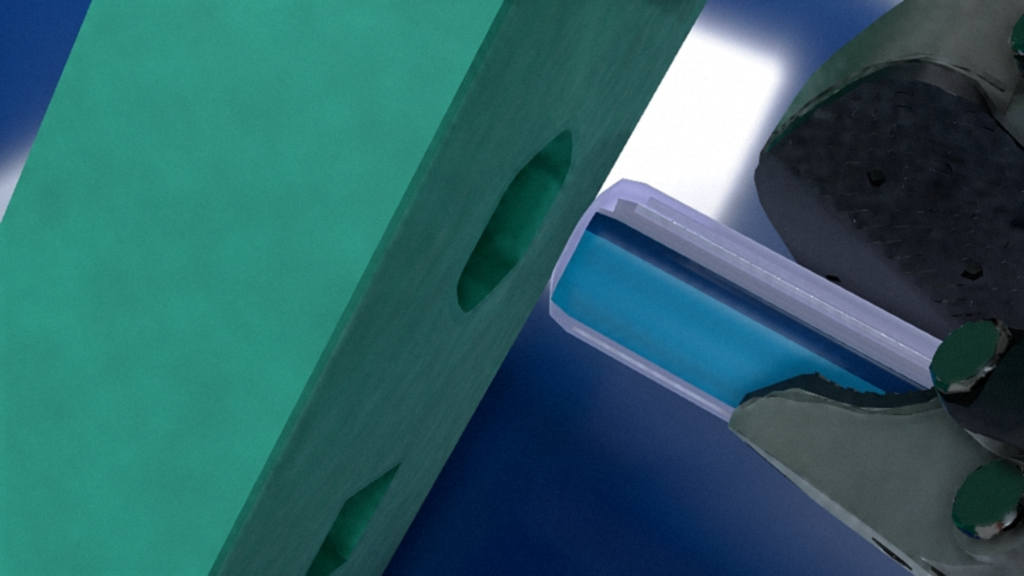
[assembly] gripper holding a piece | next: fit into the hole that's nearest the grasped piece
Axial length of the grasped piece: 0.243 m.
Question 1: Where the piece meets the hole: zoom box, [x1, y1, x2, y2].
[380, 0, 930, 550]
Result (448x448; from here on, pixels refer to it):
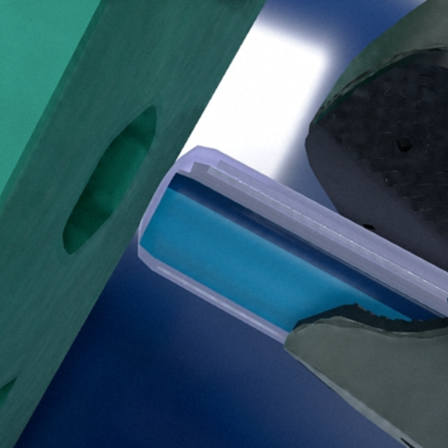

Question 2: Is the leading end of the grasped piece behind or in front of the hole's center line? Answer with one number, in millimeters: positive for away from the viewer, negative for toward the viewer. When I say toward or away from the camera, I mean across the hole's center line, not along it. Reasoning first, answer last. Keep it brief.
Leading end at [157, 196], hole at [111, 181]
Gap along the axis ≈ 7.2 mm
Pushed straight in, it lands at [121, 174]
Its miss has a component of 5.0 px away from the viewer
Scale that way ≈ 1.32 px/mm
Offset = 5.0 / 1.32 = 3.8 mm
=> 3.8

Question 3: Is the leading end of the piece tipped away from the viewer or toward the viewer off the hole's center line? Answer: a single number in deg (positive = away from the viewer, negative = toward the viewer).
-3

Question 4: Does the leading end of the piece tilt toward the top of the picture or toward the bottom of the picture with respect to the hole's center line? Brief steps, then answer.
Leading end at [157, 196]
30 mm back along its center line: [318, 283]
If it were straight, that would be at [313, 292]
The difference has a component of 9.8 px toward the top of the picture
At about 6.19 px/mm, that's 9.8 / 6.19 = 1.6 mm
Its back end leans asin(1.6 / 30) = 3° that way, so its leading end points toward the bottom of the picture
=> Down
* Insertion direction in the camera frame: [-0.83, -0.53, 0.20]
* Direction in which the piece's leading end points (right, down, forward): [-0.86, -0.48, 0.15]
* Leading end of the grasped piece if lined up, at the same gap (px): [147, 204]
